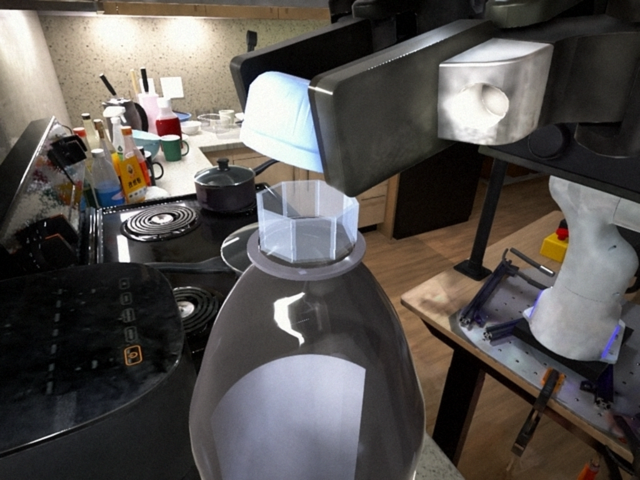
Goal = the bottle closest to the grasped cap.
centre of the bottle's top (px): [306, 198]
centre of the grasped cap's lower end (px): [309, 154]
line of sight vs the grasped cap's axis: 79°
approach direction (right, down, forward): [-0.01, 0.87, 0.50]
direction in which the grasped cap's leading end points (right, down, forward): [-0.26, 0.89, 0.39]
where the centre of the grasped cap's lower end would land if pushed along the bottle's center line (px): [309, 203]
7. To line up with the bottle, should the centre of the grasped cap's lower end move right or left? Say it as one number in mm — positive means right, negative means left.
-0.9
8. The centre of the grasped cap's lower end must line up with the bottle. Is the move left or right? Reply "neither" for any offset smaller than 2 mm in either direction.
neither
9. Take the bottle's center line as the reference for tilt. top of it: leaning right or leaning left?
right
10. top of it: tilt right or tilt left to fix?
left
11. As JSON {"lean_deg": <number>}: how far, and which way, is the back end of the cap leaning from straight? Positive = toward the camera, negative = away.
{"lean_deg": -6}
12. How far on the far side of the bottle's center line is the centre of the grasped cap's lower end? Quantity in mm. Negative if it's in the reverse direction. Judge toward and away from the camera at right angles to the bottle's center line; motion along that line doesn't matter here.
-3.5
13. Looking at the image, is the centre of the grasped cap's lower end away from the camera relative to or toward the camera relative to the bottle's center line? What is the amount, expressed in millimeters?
3.5 mm toward
